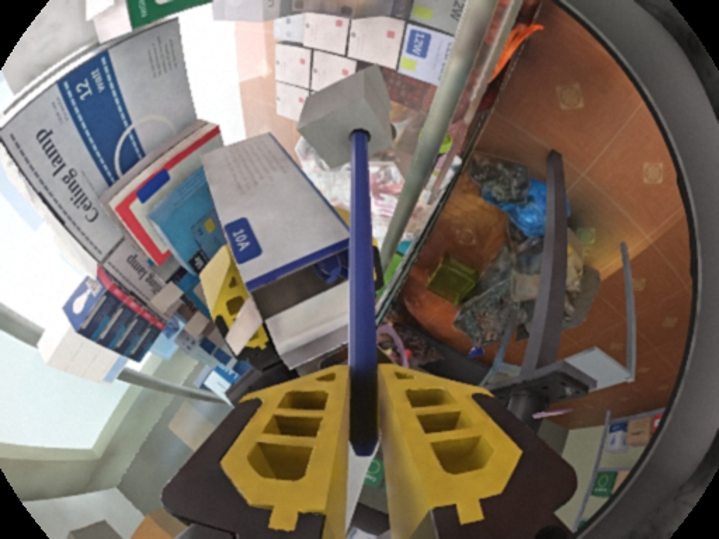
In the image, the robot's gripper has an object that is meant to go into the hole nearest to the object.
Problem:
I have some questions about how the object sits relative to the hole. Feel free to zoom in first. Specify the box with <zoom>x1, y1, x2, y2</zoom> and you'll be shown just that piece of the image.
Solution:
<zoom>260, 90, 410, 240</zoom>
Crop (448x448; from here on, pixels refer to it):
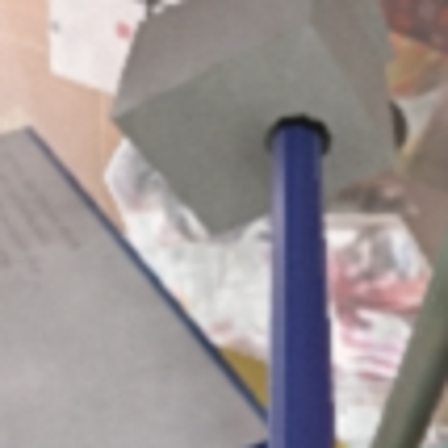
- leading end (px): [296, 142]
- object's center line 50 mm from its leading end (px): [301, 397]
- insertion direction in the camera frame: [0.01, -0.89, 0.46]
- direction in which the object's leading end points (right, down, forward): [-0.01, -0.94, 0.35]
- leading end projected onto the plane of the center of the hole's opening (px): [296, 139]
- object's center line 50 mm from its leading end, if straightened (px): [293, 373]
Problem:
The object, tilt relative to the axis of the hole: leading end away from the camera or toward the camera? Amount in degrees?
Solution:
toward, 6.4°
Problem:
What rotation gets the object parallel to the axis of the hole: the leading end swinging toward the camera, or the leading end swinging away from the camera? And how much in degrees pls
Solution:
away, 6.4°
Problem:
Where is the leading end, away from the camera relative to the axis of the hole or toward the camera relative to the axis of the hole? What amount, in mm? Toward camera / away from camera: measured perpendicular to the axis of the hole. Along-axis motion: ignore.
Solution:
toward, 0.3 mm
